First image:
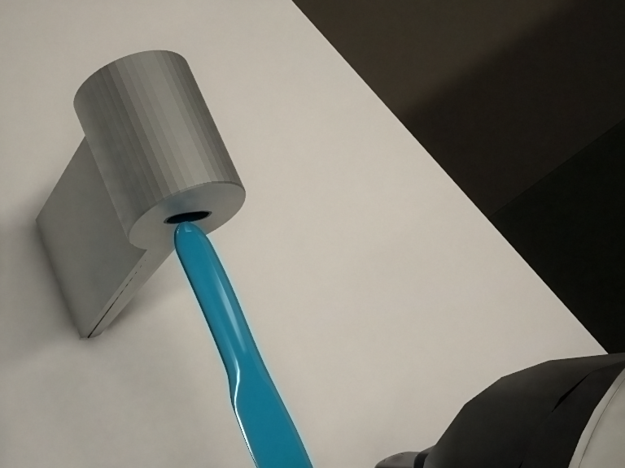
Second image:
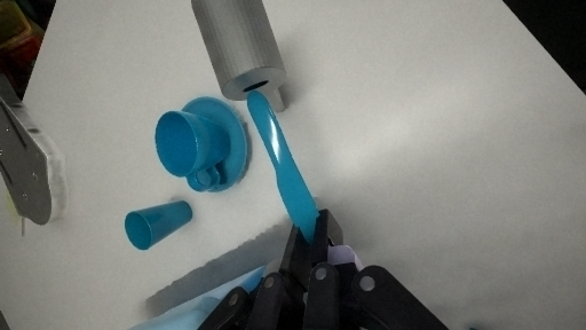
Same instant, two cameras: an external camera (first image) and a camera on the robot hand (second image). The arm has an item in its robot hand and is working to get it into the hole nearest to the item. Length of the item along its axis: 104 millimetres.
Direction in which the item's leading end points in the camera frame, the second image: [-0.40, -0.91, -0.11]
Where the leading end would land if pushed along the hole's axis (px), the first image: (180,217)
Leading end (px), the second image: (251,91)
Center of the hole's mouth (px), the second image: (255,86)
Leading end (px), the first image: (183,223)
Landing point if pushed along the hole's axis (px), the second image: (250,87)
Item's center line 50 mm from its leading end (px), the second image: (289,175)
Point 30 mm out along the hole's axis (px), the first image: (227,308)
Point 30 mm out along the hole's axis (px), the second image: (273,139)
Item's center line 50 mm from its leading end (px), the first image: (252,384)

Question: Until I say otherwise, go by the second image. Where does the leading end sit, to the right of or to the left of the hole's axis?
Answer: Left

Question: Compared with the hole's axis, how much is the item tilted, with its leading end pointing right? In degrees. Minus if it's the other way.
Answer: -5

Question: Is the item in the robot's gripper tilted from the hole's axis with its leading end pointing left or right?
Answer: Left
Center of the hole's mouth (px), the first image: (187,217)
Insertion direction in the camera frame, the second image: [-0.32, -0.95, -0.03]

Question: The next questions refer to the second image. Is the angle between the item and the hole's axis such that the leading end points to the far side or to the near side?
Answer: Near side

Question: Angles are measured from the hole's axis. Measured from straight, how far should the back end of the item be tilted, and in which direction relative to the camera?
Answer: 4°, toward the camera
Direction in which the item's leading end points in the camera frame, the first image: [-0.40, -0.88, 0.23]

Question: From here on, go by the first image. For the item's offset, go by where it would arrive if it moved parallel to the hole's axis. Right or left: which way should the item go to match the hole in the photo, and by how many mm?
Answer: Right, 1.9 mm

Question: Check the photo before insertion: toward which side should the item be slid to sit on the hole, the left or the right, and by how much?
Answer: The right, 1.9 mm

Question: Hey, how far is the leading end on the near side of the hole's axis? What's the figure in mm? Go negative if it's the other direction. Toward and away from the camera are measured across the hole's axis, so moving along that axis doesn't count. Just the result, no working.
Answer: 2.2
